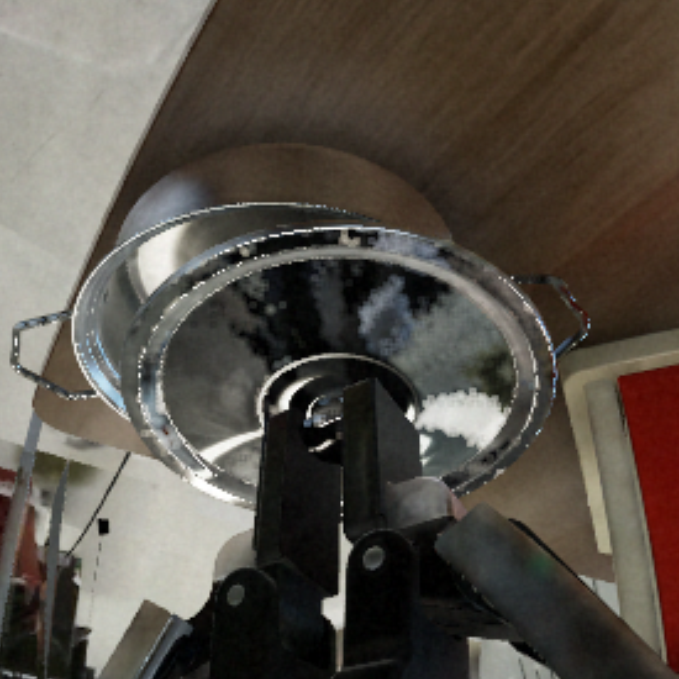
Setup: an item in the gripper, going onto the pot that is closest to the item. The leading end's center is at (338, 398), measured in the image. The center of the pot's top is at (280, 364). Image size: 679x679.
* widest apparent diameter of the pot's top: 420 px
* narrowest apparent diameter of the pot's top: 262 px
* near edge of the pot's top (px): (277, 201)
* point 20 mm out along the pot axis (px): (275, 437)
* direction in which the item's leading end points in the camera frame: [0.03, -0.79, 0.61]
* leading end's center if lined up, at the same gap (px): (277, 399)
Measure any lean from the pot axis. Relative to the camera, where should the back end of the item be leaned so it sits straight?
Away from the camera
